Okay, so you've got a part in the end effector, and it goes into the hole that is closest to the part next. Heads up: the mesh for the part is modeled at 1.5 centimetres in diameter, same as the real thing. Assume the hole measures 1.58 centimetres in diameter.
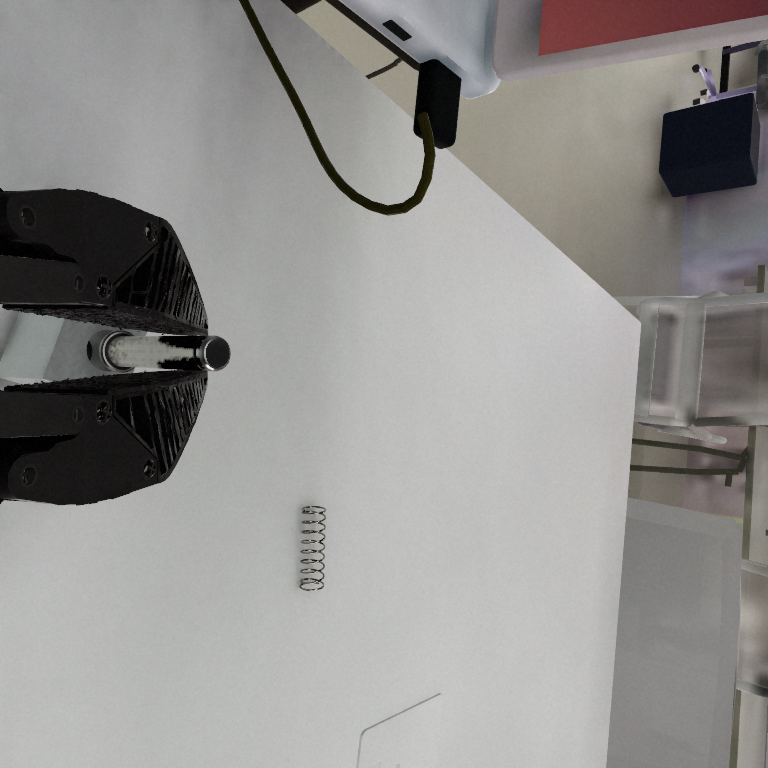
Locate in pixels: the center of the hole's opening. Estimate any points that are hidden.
(107, 350)
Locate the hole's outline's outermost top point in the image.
(107, 329)
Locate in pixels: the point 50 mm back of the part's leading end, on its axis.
(202, 353)
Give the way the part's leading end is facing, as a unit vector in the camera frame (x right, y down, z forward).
[-0.79, -0.05, 0.62]
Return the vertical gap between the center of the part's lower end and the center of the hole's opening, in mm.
16.3 mm
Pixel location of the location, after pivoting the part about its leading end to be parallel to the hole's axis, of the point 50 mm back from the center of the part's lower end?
(201, 351)
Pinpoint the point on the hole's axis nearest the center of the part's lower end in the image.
(129, 350)
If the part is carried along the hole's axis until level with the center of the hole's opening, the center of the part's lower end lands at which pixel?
(98, 351)
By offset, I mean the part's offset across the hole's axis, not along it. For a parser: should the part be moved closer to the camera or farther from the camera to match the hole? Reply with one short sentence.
It should be moved farther from the camera.
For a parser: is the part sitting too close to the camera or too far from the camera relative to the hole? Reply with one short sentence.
It is too close to the camera.
